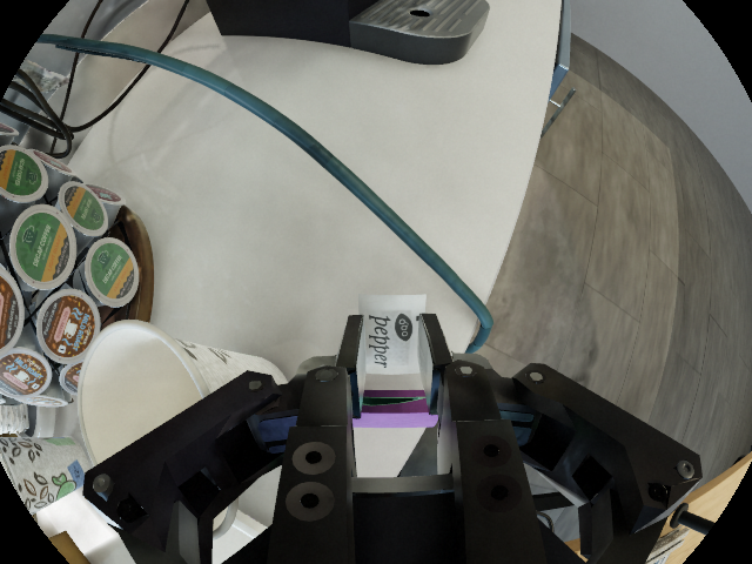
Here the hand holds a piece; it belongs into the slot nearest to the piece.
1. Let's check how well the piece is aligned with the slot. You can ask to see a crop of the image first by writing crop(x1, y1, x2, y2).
crop(340, 260, 510, 430)
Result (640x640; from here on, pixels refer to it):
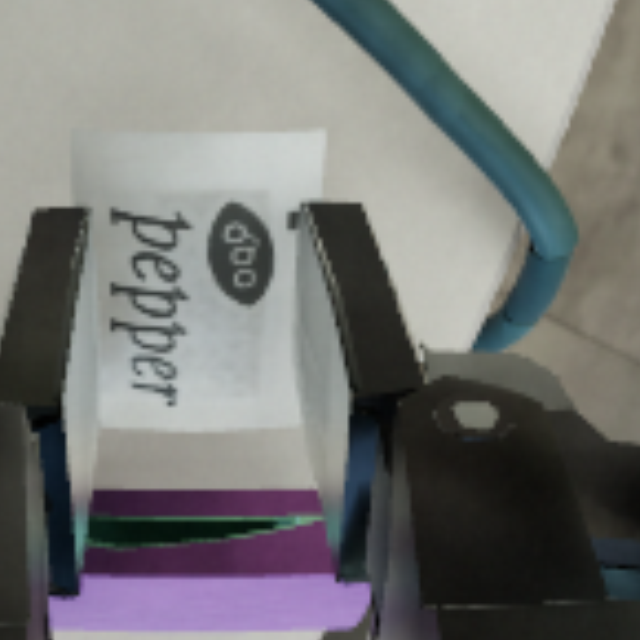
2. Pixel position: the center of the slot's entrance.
(182, 533)
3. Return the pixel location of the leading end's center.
(191, 428)
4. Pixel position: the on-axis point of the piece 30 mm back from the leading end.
(196, 201)
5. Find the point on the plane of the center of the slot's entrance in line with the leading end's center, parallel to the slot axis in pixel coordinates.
(190, 443)
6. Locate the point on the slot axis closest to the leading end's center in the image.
(182, 520)
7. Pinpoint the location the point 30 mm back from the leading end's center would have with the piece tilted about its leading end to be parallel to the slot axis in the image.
(197, 291)
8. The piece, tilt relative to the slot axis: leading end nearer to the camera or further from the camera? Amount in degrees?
Nearer, 27°
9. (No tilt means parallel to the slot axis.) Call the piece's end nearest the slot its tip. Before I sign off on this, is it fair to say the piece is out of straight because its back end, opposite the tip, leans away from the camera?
Yes
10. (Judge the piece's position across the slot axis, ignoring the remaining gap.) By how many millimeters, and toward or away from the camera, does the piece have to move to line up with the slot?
11.9 mm toward the camera.
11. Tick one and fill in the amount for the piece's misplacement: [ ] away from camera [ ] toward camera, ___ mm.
Away from camera, 11.9 mm
